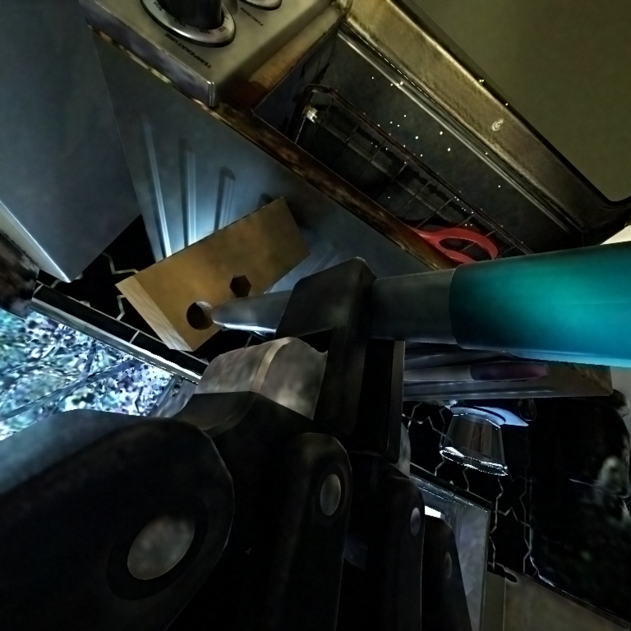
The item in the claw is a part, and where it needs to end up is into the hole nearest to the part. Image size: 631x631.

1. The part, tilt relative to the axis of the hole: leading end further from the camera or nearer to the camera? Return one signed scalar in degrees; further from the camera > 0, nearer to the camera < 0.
2
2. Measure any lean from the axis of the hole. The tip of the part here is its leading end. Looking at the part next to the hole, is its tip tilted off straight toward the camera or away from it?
Its tip is tilted off away from the camera.
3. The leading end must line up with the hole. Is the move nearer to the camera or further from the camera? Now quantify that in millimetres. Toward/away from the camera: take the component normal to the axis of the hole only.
1.6 mm nearer
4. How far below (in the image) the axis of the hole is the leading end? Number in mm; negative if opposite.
0.3
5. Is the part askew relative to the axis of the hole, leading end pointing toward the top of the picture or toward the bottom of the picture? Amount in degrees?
1 degree up
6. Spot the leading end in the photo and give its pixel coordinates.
(220, 314)
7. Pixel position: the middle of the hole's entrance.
(201, 315)
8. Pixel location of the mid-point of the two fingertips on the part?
(350, 296)
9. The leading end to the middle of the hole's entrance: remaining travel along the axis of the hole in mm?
15.5 mm
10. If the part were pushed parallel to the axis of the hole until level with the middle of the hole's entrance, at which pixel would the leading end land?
(204, 315)
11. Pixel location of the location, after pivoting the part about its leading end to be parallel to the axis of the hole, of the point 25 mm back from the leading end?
(252, 311)
